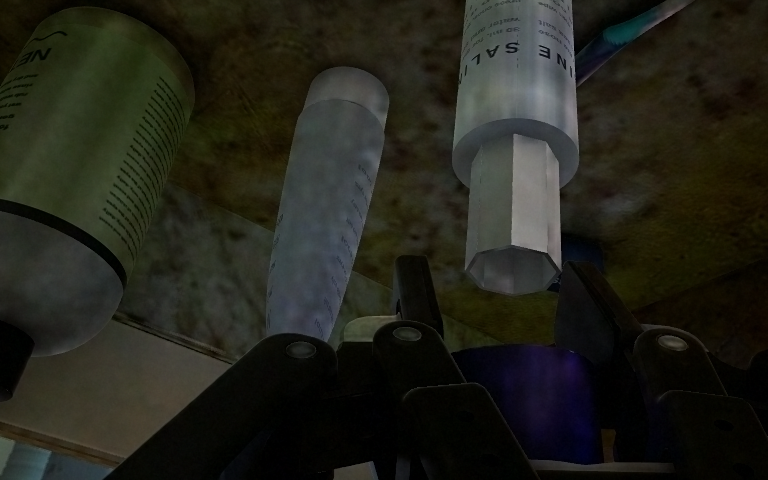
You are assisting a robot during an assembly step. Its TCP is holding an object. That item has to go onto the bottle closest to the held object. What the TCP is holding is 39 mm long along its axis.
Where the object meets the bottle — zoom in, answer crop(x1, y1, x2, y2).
crop(340, 80, 740, 480)
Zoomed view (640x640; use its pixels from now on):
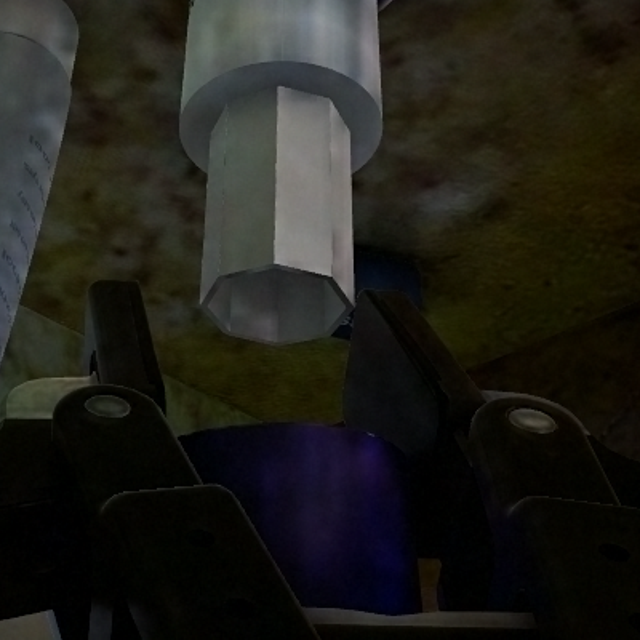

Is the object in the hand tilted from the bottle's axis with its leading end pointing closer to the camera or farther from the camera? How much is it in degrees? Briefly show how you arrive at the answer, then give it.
If it were straight, the object would be seen about 65° from end-on
It's seen about 72° from end-on
Its rear end leans 72 - 65 = 7° farther from the camera, so its leading end points closer to the camera
So: 7° closer

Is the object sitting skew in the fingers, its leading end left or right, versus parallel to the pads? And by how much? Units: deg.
1° right

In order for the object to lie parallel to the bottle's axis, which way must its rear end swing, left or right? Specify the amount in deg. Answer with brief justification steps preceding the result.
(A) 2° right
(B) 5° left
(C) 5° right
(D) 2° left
Leading end at (268, 467)
10 mm back along its center line: (273, 542)
If it were straight, that would be at (266, 539)
The difference has a component of 6.5 px right
At about 7.99 px/mm, that's 6.5 / 7.99 = 0.8 mm
Its rear end leans asin(0.8 / 10) = 5° that way, so its leading end points left
So: B

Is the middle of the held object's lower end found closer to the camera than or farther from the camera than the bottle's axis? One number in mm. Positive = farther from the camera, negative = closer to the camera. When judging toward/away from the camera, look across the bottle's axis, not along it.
-12.2

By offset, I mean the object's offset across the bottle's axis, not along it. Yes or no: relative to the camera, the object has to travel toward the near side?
No

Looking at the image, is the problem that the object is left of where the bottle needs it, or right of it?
It's left of it.

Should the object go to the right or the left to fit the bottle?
It should go to the right.

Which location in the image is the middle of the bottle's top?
(276, 307)

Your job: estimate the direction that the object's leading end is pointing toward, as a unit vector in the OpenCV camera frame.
[0.02, -0.88, 0.47]

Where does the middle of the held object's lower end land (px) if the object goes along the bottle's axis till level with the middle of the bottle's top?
(272, 262)
